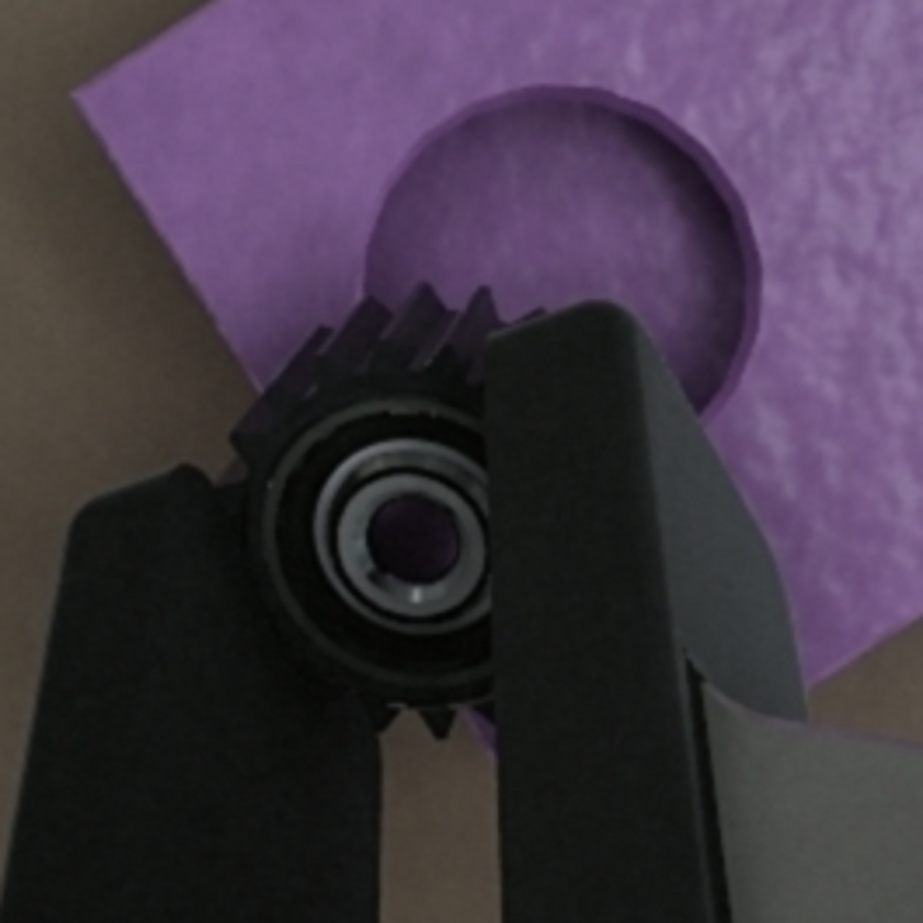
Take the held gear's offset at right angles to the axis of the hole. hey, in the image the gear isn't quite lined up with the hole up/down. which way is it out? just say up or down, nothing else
down
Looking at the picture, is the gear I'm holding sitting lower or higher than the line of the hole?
lower
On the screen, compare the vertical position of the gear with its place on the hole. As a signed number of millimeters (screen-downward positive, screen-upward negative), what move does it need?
-9.3 mm
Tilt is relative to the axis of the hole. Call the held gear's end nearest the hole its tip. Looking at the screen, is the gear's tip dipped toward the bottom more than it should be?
No
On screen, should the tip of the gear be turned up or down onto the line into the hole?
down
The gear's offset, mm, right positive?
-5.6 mm
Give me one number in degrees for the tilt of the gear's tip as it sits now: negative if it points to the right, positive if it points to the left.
-10°
